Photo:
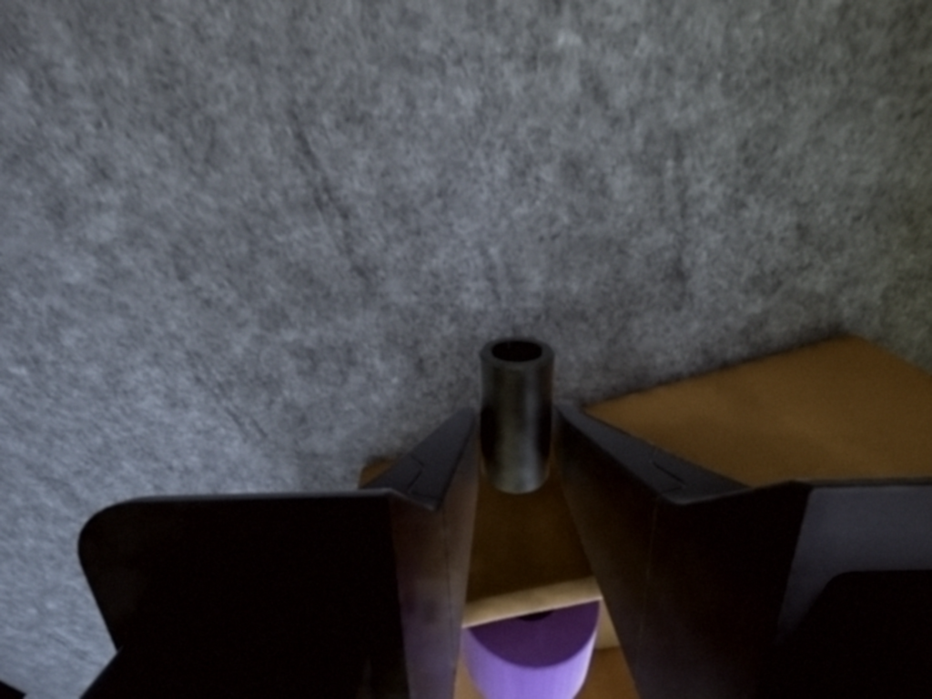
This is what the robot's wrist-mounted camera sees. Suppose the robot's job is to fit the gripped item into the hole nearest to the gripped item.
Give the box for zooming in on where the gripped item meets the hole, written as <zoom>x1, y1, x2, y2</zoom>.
<zoom>230, 240, 660, 670</zoom>
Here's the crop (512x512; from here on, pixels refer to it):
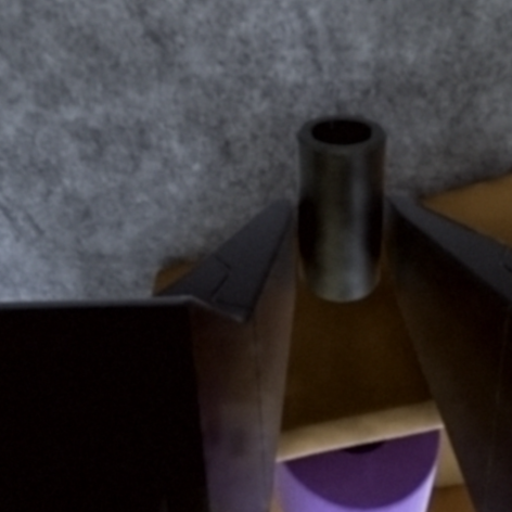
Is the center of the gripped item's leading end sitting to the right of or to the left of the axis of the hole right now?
left
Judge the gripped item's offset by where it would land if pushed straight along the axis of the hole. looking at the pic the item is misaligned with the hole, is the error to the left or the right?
to the left
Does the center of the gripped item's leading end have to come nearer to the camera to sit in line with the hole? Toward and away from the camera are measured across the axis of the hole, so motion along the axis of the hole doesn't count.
no
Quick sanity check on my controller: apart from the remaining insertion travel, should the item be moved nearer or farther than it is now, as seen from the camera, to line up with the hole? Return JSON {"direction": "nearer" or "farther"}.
{"direction": "farther"}
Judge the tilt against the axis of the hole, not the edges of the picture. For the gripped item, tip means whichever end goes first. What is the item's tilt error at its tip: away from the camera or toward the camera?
The tip is off by 5° toward the camera.
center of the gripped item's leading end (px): (339, 274)
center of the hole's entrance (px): (353, 412)
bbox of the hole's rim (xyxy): [315, 377, 392, 453]
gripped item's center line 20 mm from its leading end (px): (340, 199)
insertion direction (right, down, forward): [0.03, 0.87, 0.49]
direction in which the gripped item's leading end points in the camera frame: [0.04, 0.91, 0.41]
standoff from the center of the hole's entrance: 56 mm
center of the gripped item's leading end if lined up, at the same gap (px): (364, 270)
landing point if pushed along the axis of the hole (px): (333, 416)
